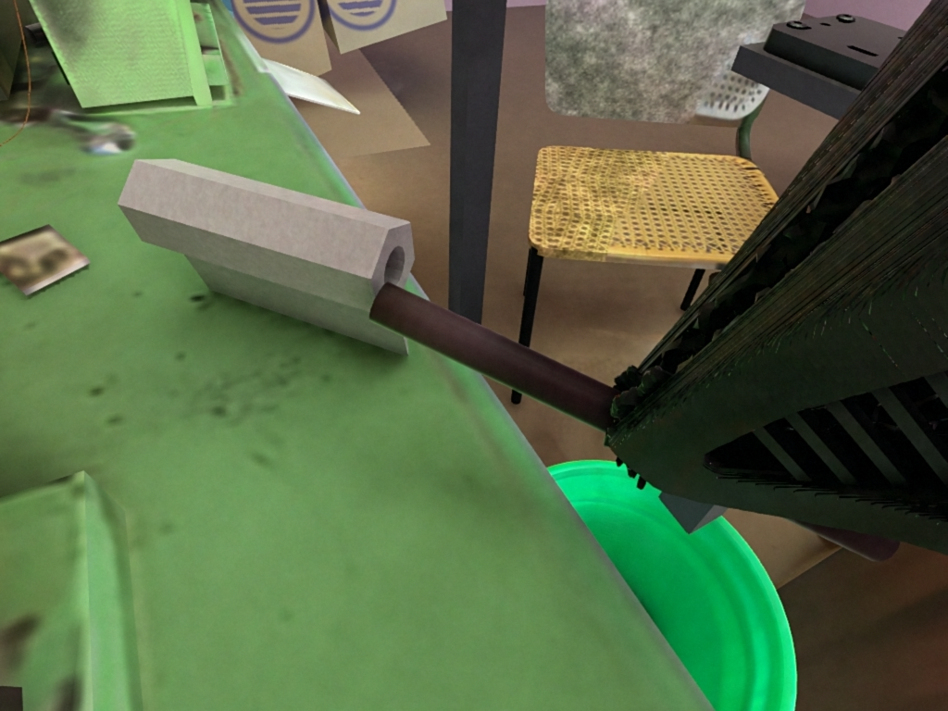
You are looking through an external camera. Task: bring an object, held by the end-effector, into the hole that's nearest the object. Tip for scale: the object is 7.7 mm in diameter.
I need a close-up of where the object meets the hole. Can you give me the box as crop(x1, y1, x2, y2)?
crop(280, 160, 550, 430)
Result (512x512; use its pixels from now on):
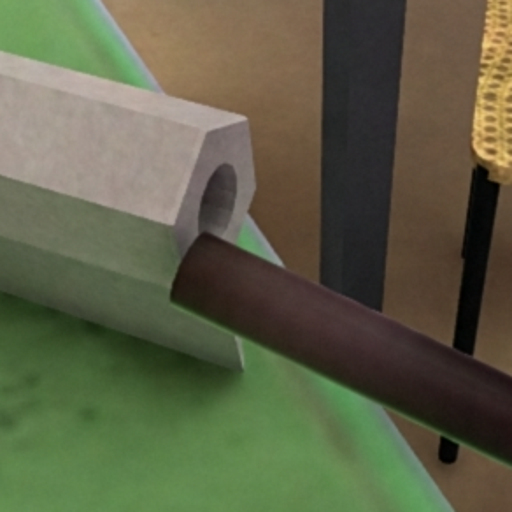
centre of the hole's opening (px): (218, 204)
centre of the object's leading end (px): (189, 268)
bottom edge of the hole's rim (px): (206, 247)
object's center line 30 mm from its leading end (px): (483, 408)
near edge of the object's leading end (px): (177, 267)
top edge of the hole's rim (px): (229, 162)
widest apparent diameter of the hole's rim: 86 px
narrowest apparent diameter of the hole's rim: 34 px
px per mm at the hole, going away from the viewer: 4.0
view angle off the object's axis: 75°
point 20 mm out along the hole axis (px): (407, 259)
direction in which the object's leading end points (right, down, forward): [-0.90, -0.43, 0.05]
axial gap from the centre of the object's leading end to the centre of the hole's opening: 2 mm
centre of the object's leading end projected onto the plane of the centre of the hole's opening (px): (171, 262)
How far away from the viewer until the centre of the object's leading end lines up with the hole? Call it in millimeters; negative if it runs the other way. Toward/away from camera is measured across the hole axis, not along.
7
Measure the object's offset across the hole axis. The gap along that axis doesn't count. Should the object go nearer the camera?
No
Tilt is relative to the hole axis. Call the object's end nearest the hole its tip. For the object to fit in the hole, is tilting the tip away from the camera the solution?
Yes
